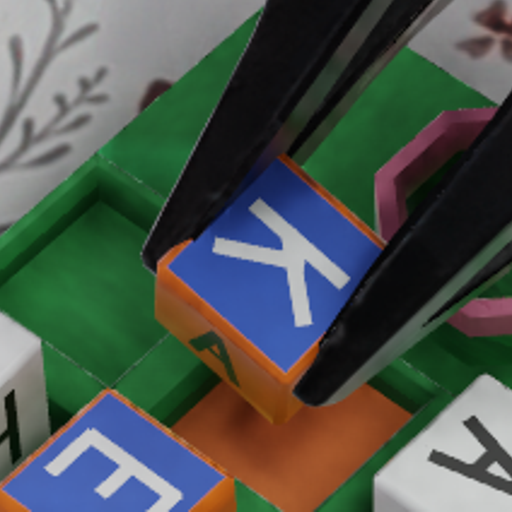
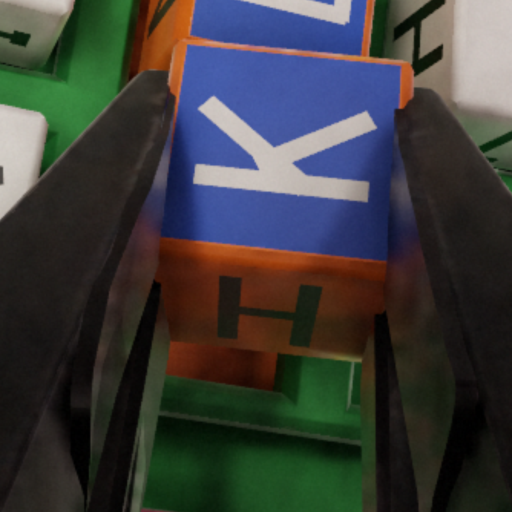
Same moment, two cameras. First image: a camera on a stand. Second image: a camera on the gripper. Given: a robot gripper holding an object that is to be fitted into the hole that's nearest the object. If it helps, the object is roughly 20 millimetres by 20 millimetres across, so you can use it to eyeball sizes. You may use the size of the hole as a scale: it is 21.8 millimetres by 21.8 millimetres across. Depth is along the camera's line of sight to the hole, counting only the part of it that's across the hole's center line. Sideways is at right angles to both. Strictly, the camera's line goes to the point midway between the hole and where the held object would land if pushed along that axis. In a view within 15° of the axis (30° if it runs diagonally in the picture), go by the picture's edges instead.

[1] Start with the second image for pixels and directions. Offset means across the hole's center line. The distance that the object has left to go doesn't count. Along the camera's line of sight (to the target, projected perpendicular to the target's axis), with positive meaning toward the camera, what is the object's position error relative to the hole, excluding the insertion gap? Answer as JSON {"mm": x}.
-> {"mm": -1.8}
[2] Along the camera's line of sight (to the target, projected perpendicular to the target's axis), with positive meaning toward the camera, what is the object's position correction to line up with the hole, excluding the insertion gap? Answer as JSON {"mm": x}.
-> {"mm": 1.8}
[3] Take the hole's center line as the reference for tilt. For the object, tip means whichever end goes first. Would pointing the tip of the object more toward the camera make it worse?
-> No
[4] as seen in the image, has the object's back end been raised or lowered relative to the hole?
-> it's been raised.
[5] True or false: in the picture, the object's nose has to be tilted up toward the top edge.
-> True
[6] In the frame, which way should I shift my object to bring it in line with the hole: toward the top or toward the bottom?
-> top
